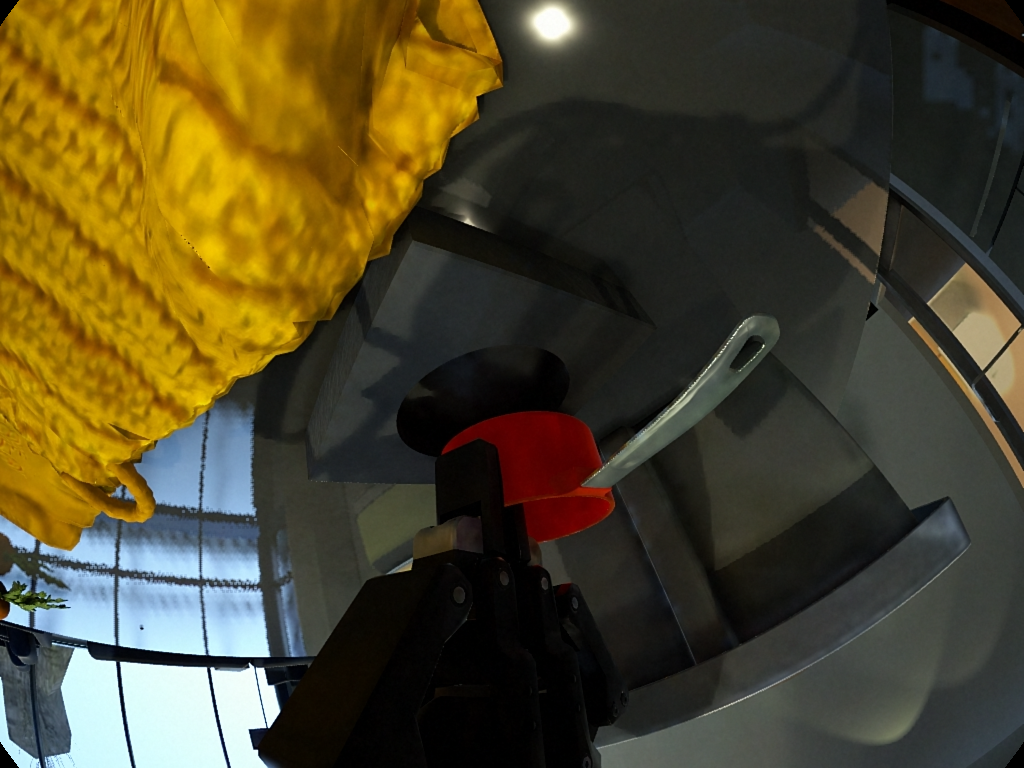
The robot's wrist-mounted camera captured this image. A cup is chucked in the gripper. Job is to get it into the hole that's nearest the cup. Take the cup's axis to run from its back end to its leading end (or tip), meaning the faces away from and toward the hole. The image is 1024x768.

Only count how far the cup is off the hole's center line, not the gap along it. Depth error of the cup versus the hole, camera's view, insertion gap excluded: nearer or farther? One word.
farther

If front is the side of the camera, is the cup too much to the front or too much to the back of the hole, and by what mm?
Too much to the back, 23 mm.

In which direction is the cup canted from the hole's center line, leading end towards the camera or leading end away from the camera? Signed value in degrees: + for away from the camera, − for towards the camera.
-1

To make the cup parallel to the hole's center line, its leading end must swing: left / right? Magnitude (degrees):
Left, 10°

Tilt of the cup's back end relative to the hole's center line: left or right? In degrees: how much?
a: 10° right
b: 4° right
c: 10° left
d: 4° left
c
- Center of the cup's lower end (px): (515, 447)
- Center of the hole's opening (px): (485, 409)
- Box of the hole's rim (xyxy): [396, 344, 568, 458]
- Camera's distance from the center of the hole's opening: 15.5 cm
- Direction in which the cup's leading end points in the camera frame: [-0.16, -0.81, 0.56]
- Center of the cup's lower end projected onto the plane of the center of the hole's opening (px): (510, 433)
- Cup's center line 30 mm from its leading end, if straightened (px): (543, 515)
